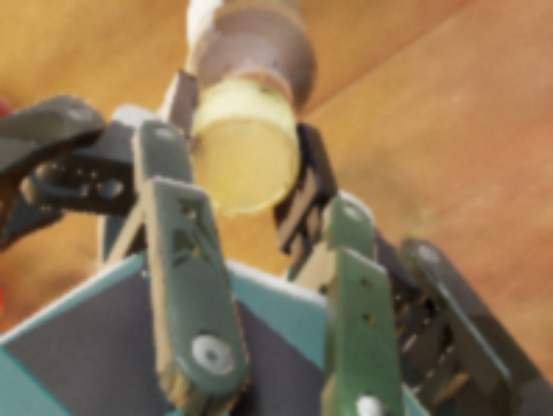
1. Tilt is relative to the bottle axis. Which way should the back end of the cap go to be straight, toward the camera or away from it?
Toward the camera, by 5°.
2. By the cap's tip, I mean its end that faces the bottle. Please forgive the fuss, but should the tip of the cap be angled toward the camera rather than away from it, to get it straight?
No
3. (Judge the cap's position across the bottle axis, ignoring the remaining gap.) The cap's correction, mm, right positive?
4.9 mm
